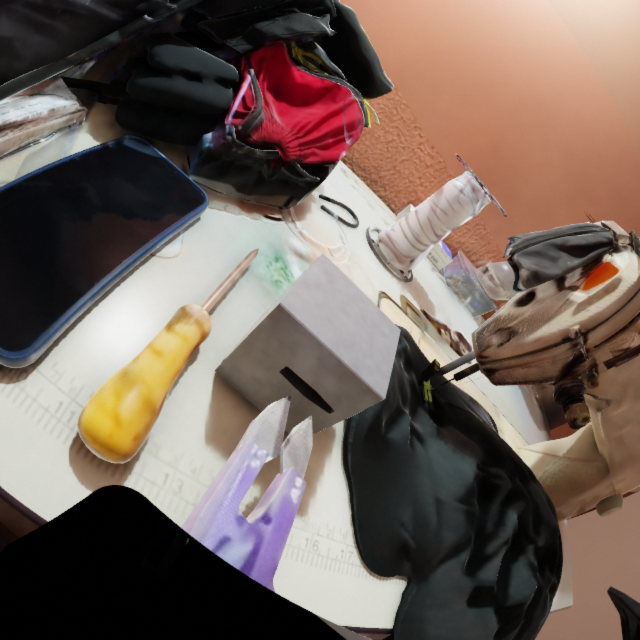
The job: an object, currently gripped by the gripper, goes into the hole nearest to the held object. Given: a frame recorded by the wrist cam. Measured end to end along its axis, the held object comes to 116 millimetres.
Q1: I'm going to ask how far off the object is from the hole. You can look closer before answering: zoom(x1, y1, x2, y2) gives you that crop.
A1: zoom(130, 290, 440, 600)
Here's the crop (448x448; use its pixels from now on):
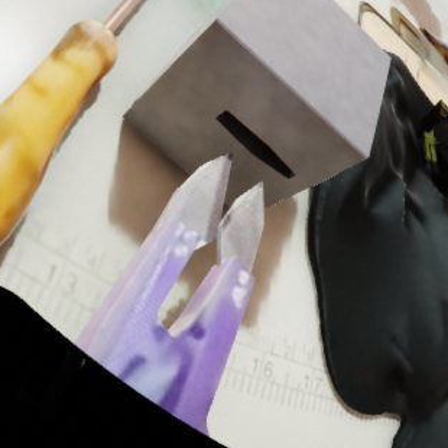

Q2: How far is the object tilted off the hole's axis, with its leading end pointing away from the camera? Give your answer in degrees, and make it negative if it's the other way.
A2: 16

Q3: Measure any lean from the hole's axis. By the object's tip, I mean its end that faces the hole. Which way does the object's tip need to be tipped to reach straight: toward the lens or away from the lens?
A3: Toward the lens, by 16°.

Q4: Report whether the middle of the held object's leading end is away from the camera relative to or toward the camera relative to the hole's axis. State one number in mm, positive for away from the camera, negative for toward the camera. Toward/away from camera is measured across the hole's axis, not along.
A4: -0.3

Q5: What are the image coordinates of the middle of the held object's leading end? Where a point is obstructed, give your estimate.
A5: (246, 167)

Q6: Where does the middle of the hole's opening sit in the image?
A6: (256, 147)

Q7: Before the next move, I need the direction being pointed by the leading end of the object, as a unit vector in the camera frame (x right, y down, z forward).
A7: [0.21, -0.30, 0.93]

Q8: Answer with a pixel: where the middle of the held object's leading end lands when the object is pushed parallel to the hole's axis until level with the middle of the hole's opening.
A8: (257, 146)
